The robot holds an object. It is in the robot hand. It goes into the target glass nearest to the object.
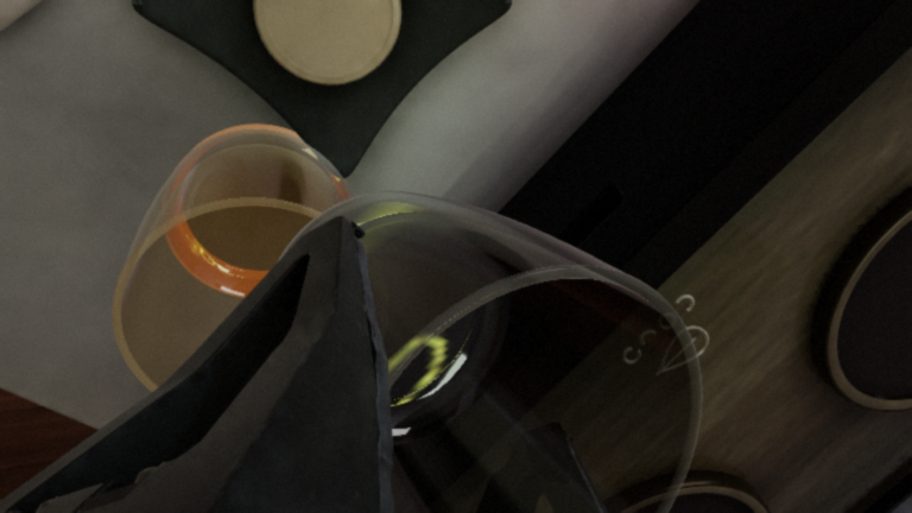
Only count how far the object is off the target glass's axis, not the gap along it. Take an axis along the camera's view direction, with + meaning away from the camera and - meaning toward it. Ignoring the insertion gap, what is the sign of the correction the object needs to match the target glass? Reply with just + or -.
+
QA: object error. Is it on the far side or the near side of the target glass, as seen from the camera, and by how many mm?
Near side, 6.3 mm
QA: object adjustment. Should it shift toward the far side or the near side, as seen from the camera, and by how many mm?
Far side, 6.3 mm
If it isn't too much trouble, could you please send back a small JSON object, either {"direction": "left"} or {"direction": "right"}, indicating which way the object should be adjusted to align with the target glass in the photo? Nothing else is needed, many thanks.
{"direction": "left"}
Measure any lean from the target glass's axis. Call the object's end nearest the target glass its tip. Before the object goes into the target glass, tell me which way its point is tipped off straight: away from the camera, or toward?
Away
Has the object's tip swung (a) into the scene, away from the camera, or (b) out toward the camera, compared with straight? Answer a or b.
a
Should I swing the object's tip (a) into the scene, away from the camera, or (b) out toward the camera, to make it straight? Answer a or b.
b
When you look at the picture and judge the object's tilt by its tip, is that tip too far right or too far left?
The tip is too far left.
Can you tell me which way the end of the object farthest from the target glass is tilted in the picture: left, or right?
Right
